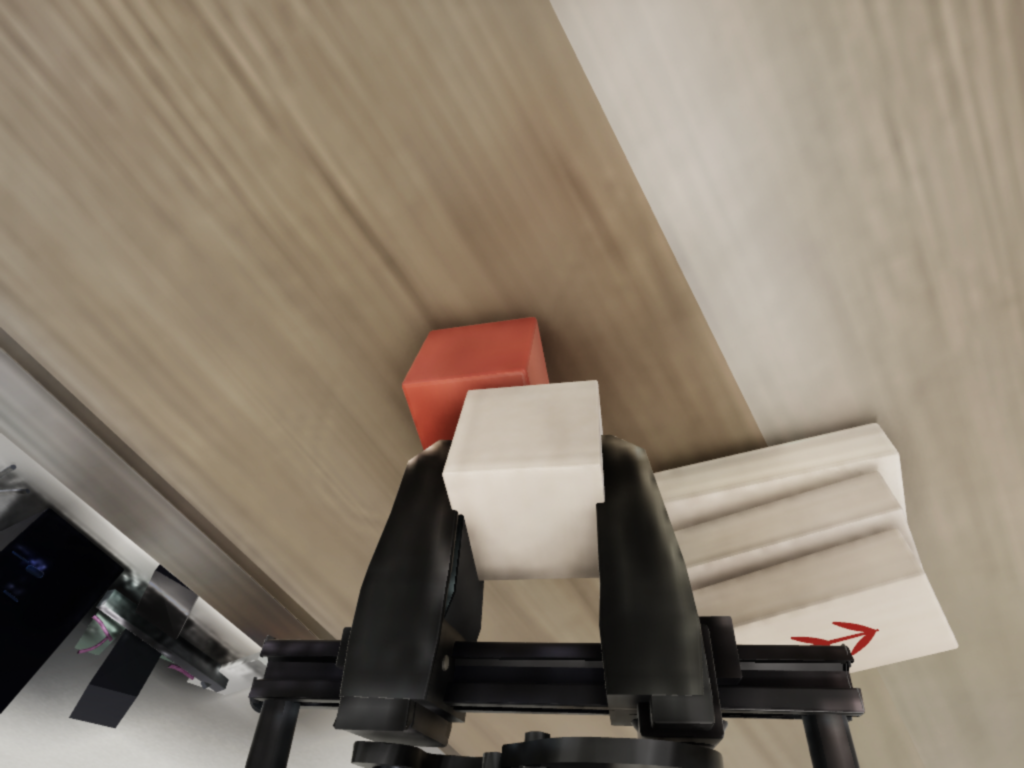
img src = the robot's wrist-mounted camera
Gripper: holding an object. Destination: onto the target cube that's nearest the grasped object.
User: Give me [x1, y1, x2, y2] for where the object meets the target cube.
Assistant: [320, 220, 780, 680]
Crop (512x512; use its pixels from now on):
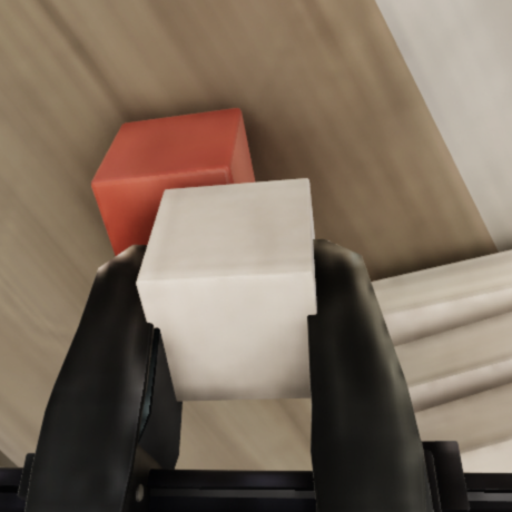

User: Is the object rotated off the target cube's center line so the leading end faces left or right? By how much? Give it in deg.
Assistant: Left, 1°

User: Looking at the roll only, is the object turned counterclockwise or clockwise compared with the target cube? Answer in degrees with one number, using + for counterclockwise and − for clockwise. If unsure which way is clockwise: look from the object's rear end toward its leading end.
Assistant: -3

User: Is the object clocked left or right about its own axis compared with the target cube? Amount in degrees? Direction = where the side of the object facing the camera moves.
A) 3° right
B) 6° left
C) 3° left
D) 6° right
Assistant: A

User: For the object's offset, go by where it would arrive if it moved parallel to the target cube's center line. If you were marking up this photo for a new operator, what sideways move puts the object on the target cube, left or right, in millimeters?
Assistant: Left, 14.7 mm

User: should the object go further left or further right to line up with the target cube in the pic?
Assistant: further left

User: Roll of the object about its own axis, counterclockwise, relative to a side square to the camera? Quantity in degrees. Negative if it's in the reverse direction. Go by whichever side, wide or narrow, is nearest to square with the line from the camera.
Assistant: 12

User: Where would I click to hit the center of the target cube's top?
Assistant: (173, 233)

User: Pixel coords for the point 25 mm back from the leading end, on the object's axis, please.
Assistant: (235, 328)

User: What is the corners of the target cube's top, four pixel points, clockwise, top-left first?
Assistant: (87, 182), (229, 166), (254, 281), (125, 291)

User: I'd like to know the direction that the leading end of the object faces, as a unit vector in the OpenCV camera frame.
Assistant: [0.10, -0.52, 0.85]

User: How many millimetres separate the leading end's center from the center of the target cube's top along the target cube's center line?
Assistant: 0.6 mm

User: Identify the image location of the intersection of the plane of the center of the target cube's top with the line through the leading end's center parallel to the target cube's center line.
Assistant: (245, 240)

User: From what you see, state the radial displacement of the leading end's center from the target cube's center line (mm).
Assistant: 14.9 mm
